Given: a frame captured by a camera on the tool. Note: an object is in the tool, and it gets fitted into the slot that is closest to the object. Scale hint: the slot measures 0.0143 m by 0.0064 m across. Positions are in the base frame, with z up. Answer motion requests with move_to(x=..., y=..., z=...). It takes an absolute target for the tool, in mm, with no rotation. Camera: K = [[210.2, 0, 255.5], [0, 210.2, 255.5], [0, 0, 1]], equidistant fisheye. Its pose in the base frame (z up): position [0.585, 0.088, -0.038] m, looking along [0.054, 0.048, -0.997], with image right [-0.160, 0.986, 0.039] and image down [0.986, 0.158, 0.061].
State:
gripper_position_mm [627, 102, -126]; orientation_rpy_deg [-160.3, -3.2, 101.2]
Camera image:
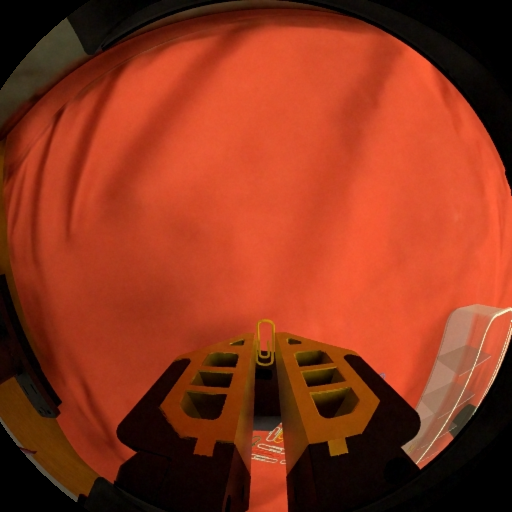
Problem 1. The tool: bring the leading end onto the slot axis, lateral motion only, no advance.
move_to(x=629, y=99, z=-122)
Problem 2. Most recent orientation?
[-160.3, -3.2, 101.2]
